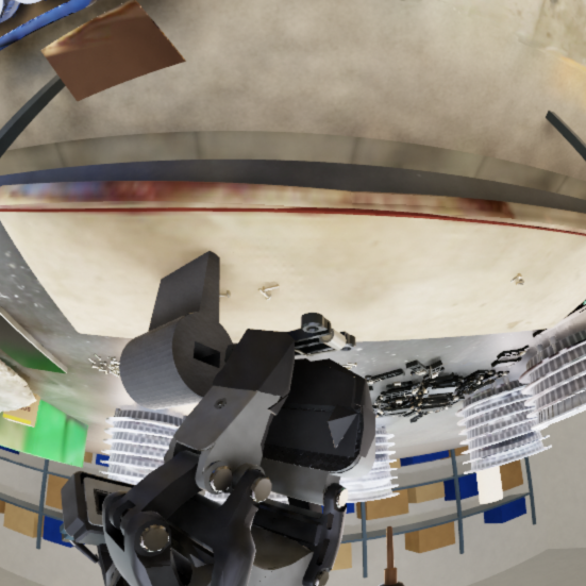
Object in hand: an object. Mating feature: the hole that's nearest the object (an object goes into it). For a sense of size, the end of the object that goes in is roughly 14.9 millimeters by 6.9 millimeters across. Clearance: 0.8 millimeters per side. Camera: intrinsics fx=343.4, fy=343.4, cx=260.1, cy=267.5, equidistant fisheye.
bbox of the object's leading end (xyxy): [223, 345, 249, 370]
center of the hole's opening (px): (207, 354)
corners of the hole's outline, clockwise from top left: (194, 340), (220, 352), (219, 368), (193, 358)
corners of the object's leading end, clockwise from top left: (225, 345), (249, 355), (248, 370), (223, 361)
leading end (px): (237, 358)

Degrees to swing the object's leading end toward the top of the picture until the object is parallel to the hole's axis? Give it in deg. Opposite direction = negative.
-5

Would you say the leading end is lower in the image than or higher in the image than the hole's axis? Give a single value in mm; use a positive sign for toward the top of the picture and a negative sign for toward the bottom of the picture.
-5.4

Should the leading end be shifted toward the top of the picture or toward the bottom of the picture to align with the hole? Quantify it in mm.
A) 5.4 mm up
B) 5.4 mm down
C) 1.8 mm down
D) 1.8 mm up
A
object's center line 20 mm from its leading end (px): (274, 351)
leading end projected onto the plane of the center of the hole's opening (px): (206, 367)
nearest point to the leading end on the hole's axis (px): (237, 345)

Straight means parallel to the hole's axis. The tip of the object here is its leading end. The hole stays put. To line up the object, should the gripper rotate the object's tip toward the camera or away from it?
Rotate the tip 4° toward the camera.

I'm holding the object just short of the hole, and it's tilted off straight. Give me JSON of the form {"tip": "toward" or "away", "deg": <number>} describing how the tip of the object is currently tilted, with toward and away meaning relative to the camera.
{"tip": "away", "deg": 4}

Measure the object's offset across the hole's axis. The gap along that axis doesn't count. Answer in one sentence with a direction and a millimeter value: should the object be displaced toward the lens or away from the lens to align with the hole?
It should be displaced 2.8 mm away from the lens.

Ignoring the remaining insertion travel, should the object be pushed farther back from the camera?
Yes.

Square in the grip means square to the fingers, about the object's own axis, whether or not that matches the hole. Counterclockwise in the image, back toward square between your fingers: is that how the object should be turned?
No

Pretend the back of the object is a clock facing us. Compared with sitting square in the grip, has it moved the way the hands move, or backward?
It has moved backward, 7°.
